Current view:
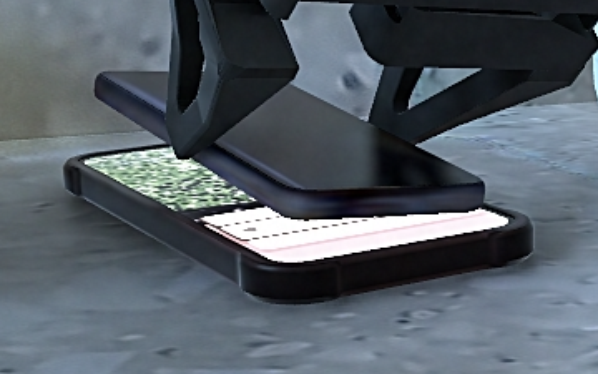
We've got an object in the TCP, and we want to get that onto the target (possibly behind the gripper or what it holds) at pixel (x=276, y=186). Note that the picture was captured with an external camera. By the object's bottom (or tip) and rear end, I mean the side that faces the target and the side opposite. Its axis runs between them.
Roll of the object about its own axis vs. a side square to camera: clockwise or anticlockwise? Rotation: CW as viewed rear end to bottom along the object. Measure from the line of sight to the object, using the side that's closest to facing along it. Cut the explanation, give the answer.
Anticlockwise
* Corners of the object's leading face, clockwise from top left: (87, 95), (264, 95), (491, 213), (286, 224)
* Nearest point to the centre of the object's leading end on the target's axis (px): (275, 150)
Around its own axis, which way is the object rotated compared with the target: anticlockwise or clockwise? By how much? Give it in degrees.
Anticlockwise, 1.5°
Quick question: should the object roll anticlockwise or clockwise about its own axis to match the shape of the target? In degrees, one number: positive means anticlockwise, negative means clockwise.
-1.5
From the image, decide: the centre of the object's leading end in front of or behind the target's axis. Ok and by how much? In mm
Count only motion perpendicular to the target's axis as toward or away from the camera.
Hard to tell from this view: somewhere between 9.0 mm in front and 1.0 mm behind. I'd look again from closer, or from another side.
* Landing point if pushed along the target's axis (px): (274, 187)
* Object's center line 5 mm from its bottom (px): (275, 134)
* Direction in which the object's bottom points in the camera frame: [-0.13, 0.98, 0.13]
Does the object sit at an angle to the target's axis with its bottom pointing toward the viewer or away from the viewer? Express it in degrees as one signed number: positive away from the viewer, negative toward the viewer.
3.1
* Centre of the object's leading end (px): (273, 150)
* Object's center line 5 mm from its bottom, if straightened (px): (273, 133)
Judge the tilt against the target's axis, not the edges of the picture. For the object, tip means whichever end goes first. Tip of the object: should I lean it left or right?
Right.
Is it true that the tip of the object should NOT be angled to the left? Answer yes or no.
yes
